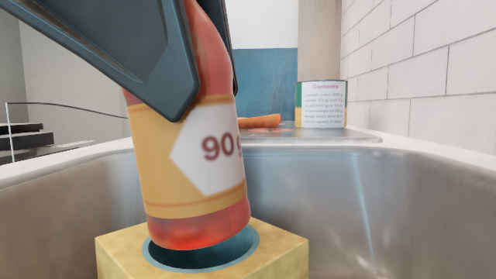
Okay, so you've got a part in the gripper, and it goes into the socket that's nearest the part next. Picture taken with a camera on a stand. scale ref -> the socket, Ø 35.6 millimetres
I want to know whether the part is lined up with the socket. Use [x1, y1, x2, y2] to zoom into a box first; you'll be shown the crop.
[80, 59, 300, 279]
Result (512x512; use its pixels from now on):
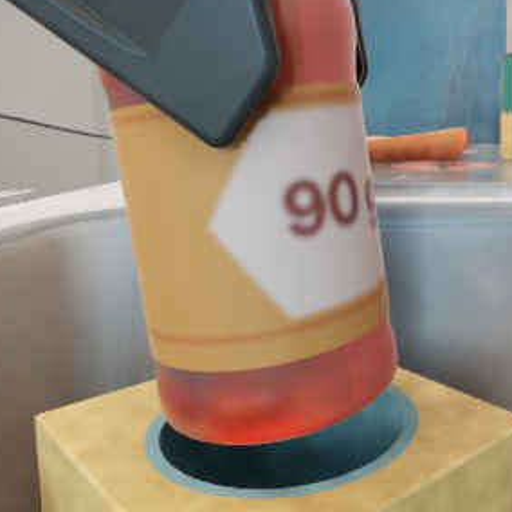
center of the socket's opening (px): (285, 419)
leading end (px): (284, 390)
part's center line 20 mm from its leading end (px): (263, 258)
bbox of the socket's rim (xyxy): [159, 370, 405, 489]
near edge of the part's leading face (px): (285, 446)
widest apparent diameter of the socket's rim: 247 px
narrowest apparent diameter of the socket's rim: 116 px
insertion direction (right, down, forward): [0.01, 0.99, 0.11]
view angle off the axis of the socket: 64°
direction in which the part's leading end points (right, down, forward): [0.13, 0.98, 0.11]
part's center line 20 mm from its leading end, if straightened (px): (280, 257)
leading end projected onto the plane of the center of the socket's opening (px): (285, 419)
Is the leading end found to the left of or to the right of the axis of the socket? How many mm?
0 mm
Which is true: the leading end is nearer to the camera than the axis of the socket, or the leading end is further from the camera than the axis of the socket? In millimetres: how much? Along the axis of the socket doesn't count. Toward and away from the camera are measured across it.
0 mm
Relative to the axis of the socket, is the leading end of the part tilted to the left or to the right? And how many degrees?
7° right
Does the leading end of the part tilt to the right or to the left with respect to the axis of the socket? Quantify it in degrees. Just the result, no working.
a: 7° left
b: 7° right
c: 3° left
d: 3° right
b
